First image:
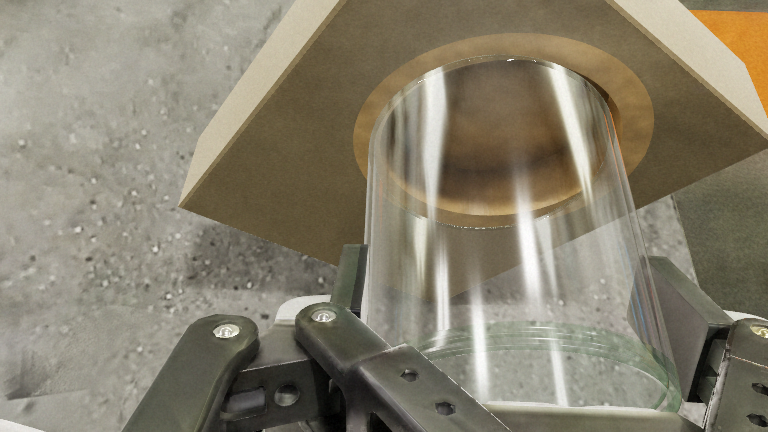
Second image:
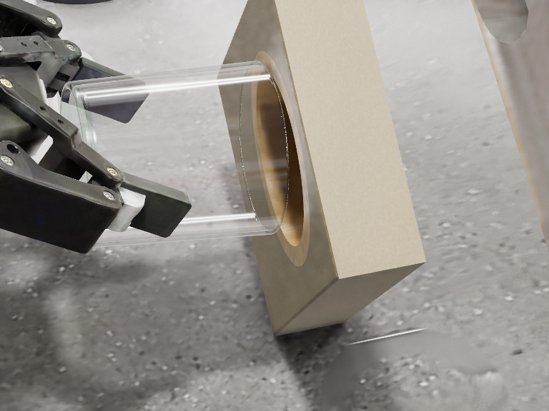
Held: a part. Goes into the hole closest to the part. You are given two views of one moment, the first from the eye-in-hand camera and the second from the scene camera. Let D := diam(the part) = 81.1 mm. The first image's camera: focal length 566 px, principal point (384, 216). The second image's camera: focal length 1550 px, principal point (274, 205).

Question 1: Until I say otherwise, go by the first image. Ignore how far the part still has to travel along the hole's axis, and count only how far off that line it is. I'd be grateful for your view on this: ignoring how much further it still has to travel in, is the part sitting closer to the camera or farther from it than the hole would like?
closer
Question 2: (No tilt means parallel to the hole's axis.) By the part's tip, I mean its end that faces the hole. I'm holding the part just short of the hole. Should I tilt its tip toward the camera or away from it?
Toward the camera.
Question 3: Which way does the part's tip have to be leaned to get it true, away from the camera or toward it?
Toward
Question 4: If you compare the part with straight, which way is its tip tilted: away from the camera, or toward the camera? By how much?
Away from the camera, 6 degrees
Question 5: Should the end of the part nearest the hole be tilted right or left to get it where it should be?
right
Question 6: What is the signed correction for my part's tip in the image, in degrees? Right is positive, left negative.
2°
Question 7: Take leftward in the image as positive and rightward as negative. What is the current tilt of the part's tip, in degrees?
2°
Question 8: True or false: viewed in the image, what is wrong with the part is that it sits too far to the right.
False
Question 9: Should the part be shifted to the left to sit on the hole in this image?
No
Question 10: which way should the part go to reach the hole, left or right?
right
